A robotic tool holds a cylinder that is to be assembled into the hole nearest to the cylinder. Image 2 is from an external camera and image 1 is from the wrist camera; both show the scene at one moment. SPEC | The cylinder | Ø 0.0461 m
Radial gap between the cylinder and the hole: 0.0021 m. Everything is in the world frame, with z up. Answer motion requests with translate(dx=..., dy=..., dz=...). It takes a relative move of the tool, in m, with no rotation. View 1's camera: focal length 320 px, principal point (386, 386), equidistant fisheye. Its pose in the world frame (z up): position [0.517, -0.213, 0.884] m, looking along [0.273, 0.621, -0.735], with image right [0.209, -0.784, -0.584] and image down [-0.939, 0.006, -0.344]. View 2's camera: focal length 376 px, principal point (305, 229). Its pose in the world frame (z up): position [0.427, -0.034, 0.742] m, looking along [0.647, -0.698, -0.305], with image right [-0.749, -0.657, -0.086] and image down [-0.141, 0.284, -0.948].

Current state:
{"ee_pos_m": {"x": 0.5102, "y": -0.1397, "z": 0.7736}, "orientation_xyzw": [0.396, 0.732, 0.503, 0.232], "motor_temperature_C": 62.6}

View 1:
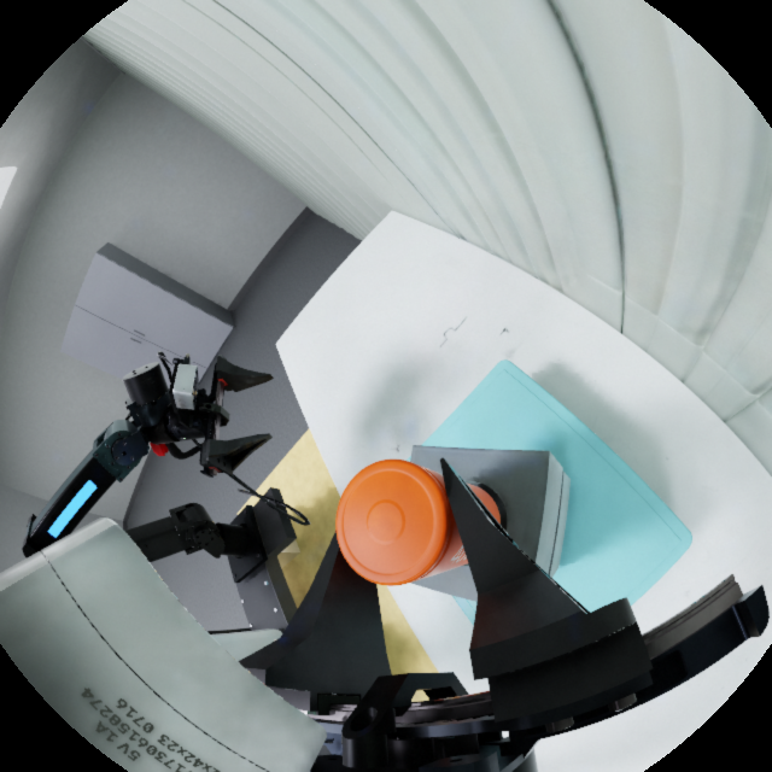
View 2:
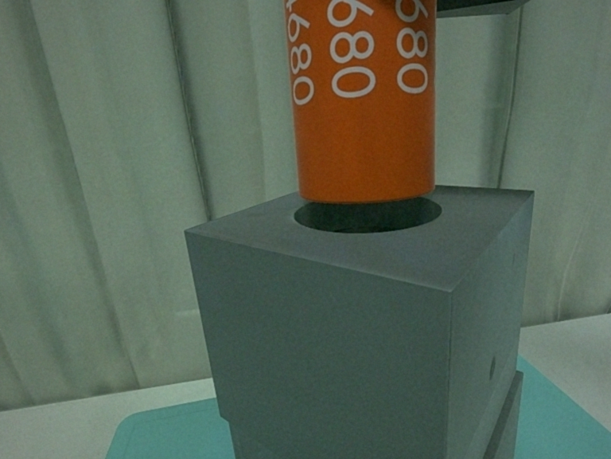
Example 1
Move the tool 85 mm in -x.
translate(dx=-0.0850, dy=0.0000, dz=0.0000)
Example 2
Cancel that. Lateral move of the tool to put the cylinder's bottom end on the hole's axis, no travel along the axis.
translate(dx=0.0000, dy=0.0002, dz=0.0000)
